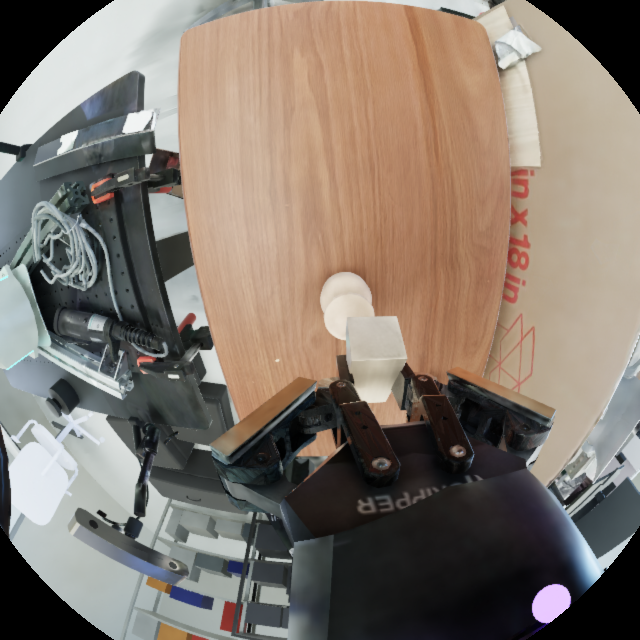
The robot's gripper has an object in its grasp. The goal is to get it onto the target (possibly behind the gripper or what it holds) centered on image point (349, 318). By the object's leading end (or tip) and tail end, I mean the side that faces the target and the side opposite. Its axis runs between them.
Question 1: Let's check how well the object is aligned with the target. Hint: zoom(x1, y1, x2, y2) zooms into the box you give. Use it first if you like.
zoom(270, 240, 450, 420)
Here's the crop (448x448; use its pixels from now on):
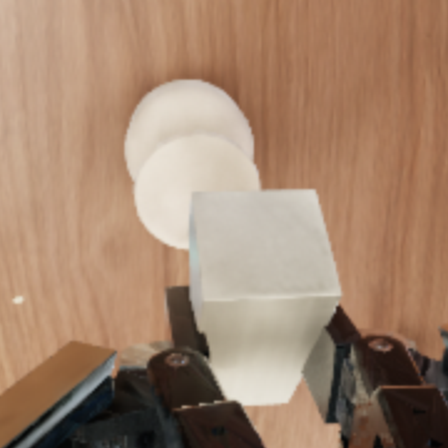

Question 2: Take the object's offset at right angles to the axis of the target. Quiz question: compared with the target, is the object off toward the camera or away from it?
Away from it

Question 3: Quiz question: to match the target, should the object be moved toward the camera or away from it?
Toward it

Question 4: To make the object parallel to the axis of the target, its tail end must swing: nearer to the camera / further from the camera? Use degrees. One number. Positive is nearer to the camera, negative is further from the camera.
25.5

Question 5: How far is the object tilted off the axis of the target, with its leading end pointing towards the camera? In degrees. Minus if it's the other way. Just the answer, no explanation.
25.5

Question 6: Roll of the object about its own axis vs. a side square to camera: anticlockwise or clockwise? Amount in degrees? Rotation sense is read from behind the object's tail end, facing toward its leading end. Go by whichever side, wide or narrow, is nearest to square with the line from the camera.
clockwise, 10.9 degrees
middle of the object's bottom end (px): (239, 263)
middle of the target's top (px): (197, 195)
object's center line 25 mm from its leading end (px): (250, 348)
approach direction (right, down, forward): [0.03, -0.42, 0.91]
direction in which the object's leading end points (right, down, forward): [-0.01, -0.77, 0.63]
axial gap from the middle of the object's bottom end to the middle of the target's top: 41 mm
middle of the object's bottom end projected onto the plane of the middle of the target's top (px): (223, 198)
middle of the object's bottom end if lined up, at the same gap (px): (209, 260)
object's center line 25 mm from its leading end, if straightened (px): (252, 318)
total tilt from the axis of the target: 25.8 degrees
